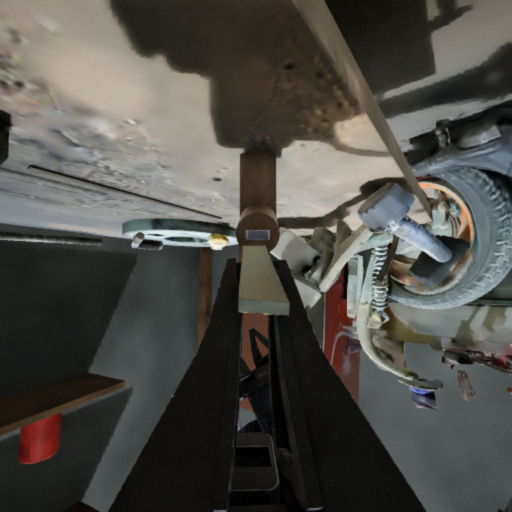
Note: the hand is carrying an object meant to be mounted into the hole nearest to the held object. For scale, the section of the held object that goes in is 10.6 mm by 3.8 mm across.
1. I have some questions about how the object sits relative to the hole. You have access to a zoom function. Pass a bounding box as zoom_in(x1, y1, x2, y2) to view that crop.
zoom_in(180, 170, 300, 290)
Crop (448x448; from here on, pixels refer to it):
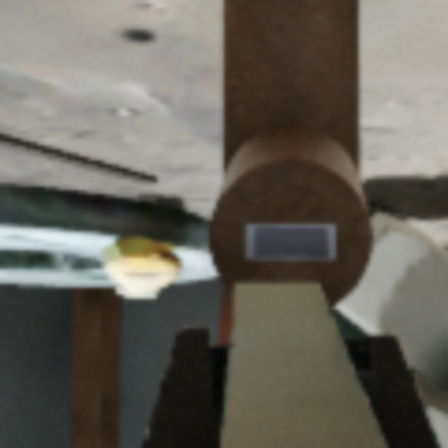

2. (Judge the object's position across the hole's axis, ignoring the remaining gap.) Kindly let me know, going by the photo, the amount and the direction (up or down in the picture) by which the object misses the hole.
Up, 3 mm

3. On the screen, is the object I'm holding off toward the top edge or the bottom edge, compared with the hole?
top

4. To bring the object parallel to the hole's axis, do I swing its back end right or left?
Left

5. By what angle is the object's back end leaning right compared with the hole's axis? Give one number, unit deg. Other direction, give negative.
3

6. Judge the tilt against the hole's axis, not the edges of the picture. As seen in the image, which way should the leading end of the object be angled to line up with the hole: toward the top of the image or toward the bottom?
top

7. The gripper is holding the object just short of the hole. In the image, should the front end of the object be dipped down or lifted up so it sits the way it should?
up

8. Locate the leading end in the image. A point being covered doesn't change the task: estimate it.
[276, 298]

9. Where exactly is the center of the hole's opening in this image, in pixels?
[290, 241]

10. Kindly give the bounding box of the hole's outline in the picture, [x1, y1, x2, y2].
[251, 226, 330, 257]

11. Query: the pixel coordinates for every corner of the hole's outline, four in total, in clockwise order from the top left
[251, 226], [330, 226], [329, 257], [251, 256]

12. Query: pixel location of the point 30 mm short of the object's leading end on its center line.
[291, 393]

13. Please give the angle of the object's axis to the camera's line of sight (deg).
16°

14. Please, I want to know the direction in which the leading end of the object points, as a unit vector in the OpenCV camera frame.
[-0.05, -0.29, 0.96]

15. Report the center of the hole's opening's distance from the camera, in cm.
15.4 cm

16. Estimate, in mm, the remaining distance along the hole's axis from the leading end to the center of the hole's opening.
Can't tell exactly from nearly end-on: about 32 to 49 mm. A side view would settle it.

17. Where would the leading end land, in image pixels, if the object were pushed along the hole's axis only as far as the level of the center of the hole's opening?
[280, 220]

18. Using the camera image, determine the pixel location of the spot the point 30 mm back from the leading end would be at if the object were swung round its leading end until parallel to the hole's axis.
[270, 407]
